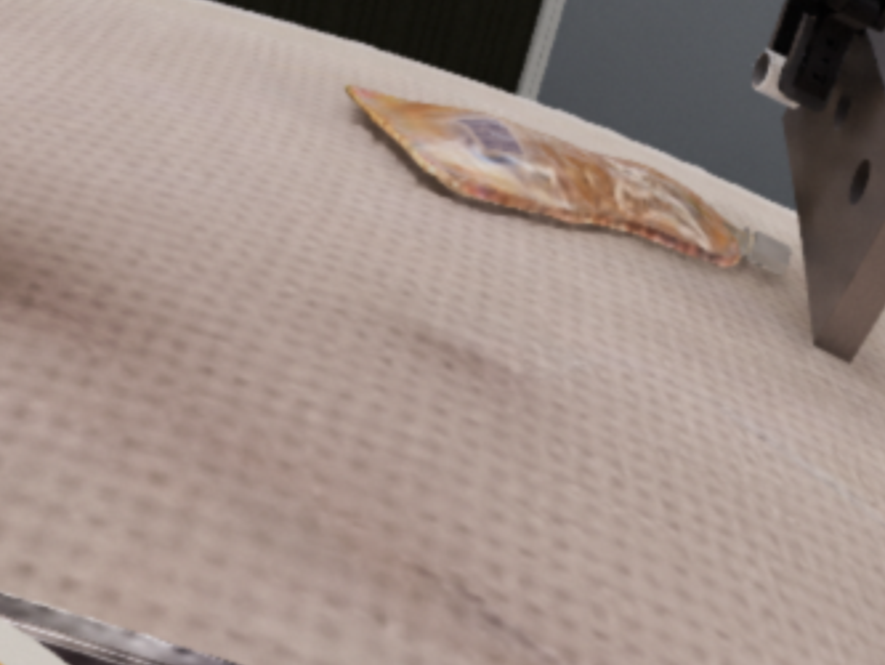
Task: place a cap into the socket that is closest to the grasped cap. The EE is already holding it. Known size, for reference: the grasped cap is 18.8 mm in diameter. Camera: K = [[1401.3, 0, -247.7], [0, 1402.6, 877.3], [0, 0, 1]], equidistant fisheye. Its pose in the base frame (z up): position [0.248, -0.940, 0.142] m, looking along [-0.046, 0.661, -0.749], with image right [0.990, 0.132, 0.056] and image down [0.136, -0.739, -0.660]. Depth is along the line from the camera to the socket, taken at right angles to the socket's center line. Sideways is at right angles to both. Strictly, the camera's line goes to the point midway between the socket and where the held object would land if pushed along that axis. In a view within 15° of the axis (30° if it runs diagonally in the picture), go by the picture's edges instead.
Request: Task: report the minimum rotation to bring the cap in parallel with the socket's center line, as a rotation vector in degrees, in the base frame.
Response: [-1, -2, -9]
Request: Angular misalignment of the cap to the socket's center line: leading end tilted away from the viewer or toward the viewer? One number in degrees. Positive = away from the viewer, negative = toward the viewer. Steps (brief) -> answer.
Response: If it were straight, the cap would be seen about 76° from end-on
It's seen about 67° from end-on
Its back end leans 76 - 67 = 9° toward the viewer, so its leading end points away from the viewer
Answer: +9
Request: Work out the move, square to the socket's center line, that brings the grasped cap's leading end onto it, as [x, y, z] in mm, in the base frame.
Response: [0.1, 0.3, 0.3]
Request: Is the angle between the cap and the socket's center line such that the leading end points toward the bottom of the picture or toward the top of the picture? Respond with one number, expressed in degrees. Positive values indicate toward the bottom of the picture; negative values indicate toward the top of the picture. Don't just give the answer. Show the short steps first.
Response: Leading end at (801, 89)
20 mm back along its center line: (762, 69)
If it were straight, that would be at (759, 69)
The difference has a component of 1.2 px toward the top of the picture
At about 2.23 px/mm, that's 1.2 / 2.23 = 0.5 mm
Its back end leans asin(0.5 / 20) = 1° that way, so its leading end points toward the bottom of the picture
Answer: +1
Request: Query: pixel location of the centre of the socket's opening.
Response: (842, 109)
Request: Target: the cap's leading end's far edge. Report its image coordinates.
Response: (793, 85)
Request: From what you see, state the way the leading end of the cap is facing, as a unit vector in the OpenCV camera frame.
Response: [0.95, 0.29, -0.13]
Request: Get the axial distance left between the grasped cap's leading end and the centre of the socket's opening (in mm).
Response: 19.8 mm
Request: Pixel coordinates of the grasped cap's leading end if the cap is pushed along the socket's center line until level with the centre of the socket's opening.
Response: (842, 109)
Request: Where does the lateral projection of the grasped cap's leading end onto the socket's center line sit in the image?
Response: (801, 89)
